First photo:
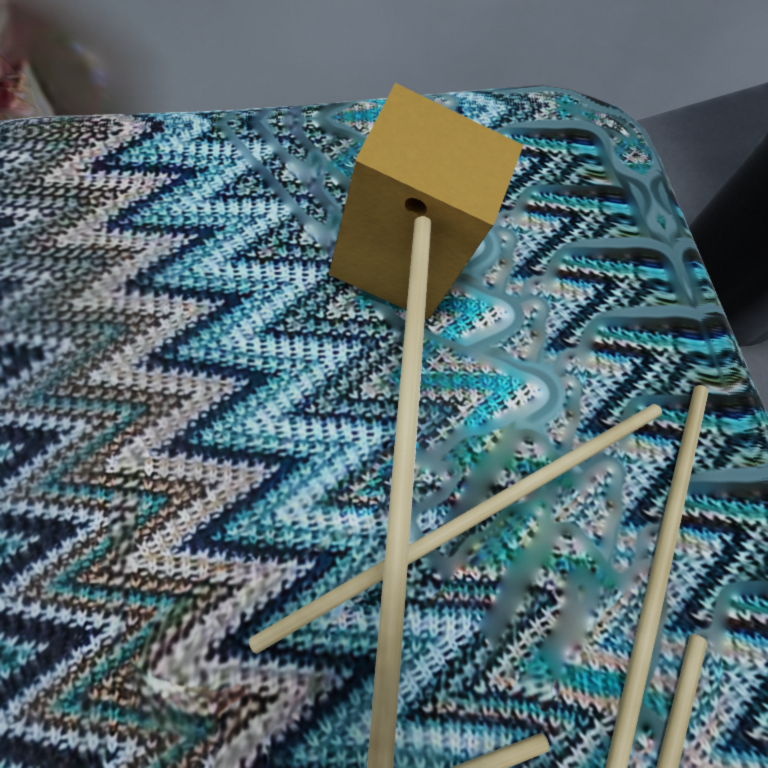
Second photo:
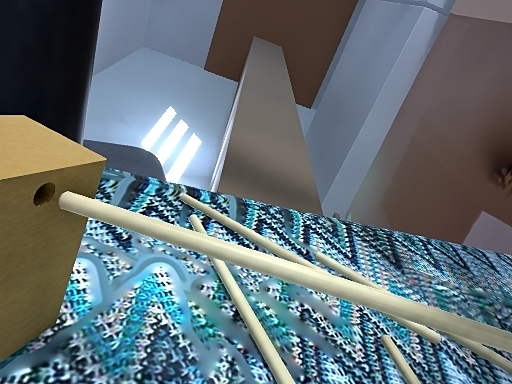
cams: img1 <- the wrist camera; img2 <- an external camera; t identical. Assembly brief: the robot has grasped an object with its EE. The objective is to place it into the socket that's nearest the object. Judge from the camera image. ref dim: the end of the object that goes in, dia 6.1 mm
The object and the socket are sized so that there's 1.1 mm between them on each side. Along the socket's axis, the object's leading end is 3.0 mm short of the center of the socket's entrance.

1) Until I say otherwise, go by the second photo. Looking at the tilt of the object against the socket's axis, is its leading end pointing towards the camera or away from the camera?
Towards
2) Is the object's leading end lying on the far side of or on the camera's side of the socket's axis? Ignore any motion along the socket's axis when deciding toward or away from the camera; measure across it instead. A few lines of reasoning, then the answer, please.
The second photo: leading end at (61, 198), socket at (44, 194)
The first photo: leading end at (423, 219), socket at (415, 206)
Let g be the gap along the axis, d the offset away from the second photo's camera, and s the offset downward in the second photo
s ≈ -1.4 mm
In the second photo it looks 4.8 mm out along the axis: 0.83 g + 0.56 d = 4.8
In the first photo it looks 4.3 mm across the axis (right is positive): 0.85 d - 0.53 s = 4.3
Solving: g = 3.0 mm, d = 4.2 mm
Final answer: Far side
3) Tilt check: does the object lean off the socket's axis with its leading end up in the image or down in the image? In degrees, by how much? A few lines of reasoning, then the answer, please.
Leading end at (61, 198)
50 mm back along its center line: (209, 246)
If it were straight, that would be at (194, 272)
The difference has a component of 31.7 px up in the image
At about 3.21 px/mm, that's 31.7 / 3.21 = 9.9 mm
Its back end leans asin(9.9 / 50) = 11° that way, so its leading end points down in the image
Final answer: Down, 11°
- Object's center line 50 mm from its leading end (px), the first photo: (413, 342)
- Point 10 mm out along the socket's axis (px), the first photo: (406, 227)
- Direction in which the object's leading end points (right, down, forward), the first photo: [0.09, -0.91, 0.40]
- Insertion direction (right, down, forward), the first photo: [0.35, -0.86, 0.37]
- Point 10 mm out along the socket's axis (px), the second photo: (70, 209)
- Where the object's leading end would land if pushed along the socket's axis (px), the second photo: (54, 194)
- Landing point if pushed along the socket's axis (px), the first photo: (425, 213)
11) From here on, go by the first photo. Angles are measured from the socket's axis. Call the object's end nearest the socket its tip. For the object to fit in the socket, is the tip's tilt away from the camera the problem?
Yes
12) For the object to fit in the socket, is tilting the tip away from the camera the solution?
No
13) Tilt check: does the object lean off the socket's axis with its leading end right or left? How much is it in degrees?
Left, 15°
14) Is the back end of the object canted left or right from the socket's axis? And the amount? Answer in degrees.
Right, 15°
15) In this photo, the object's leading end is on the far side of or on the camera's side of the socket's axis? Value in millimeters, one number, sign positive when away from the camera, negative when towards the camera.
1.2
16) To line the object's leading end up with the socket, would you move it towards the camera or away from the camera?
Towards
